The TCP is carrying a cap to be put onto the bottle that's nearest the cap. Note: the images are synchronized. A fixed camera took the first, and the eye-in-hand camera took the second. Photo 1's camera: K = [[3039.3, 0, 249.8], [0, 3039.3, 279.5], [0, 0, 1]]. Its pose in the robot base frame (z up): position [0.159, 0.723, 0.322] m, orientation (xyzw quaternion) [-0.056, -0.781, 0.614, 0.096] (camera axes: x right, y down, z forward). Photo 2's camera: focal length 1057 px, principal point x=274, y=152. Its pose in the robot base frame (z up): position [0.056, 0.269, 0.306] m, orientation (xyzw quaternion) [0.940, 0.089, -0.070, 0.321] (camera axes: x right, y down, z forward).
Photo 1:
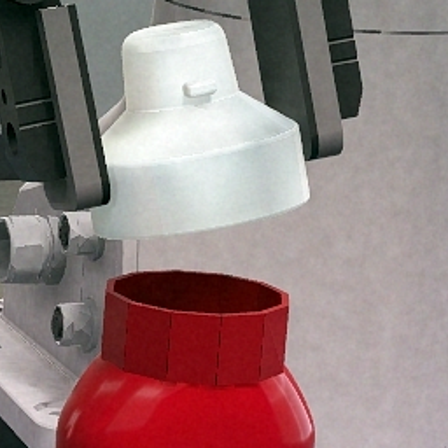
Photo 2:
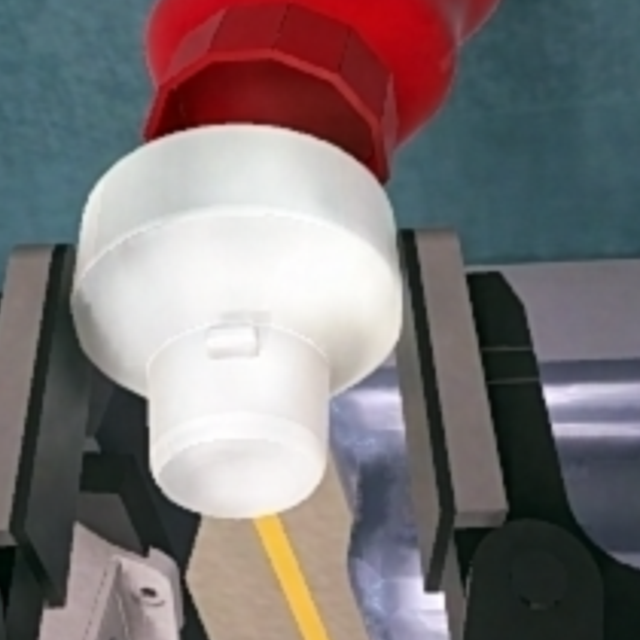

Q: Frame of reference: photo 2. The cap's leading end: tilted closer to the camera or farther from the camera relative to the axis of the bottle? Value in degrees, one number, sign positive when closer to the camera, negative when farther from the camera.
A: 4
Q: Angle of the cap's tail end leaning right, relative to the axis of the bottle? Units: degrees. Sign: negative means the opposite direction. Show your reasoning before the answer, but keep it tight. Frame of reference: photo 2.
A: Leading end at x=239, y=235
30 mm back along its center line: x=238, y=435
If it were straight, that would be at x=181, y=411
The difference has a component of 62.7 px right
At about 8.9 px/mm, that's 62.7 / 8.9 = 7.0 mm
Its tail end leans asin(7.0 / 30) = 13° that way, so its leading end points left
Answer: 13
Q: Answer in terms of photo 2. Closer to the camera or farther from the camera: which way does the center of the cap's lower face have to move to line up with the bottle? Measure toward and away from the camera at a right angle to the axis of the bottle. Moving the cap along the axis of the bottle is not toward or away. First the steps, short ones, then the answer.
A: Photo 2: leading end at x=239, y=235, bottle at x=264, y=155
Photo 1: leading end at x=202, y=216, bottle at x=197, y=292
Let g be the gap along the axis, d the offset away from photo 2's camera, and s the offset to the right in photo 2
s ≈ 0.0 mm
In photo 2 it looks 11.2 mm out along the axis: 0.63 g + 0.78 d = 11.2
In photo 1 it looks 14.5 mm out along the axis: 0.97 g + 0.23 d - 0.02 s = 14.5
Solving: g = 14.3 mm, d = 2.8 mm
Answer: closer
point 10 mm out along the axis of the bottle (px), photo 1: x=201, y=240
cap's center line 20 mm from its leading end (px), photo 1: x=184, y=112
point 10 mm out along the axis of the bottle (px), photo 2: x=250, y=199
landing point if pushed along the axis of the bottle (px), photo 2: x=260, y=171
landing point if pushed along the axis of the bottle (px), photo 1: x=196, y=288
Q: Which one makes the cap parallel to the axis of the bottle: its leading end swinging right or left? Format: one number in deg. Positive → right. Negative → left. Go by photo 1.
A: -14
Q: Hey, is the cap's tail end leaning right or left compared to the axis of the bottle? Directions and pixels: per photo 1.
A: left
